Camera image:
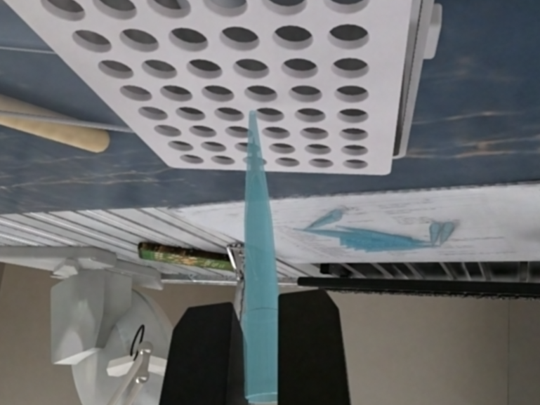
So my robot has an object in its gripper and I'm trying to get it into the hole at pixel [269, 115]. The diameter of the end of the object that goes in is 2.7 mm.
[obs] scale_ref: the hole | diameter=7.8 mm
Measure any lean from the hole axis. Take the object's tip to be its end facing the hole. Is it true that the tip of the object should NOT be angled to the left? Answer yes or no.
yes
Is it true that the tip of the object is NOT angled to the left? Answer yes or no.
no
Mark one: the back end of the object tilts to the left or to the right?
right
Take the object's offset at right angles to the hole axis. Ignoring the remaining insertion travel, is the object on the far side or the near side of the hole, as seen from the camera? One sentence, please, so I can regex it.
It is on the near side.
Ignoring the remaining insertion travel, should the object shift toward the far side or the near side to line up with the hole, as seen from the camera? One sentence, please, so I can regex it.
It should shift toward the far side.
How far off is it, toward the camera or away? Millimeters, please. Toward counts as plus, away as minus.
+4.3 mm
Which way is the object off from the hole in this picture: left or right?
left
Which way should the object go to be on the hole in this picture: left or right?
right
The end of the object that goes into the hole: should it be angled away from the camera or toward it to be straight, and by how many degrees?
Toward the camera, 16.5°
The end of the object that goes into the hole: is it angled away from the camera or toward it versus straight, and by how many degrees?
Away from the camera, 16.5°
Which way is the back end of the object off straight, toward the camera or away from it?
Toward the camera, by 16.5°.
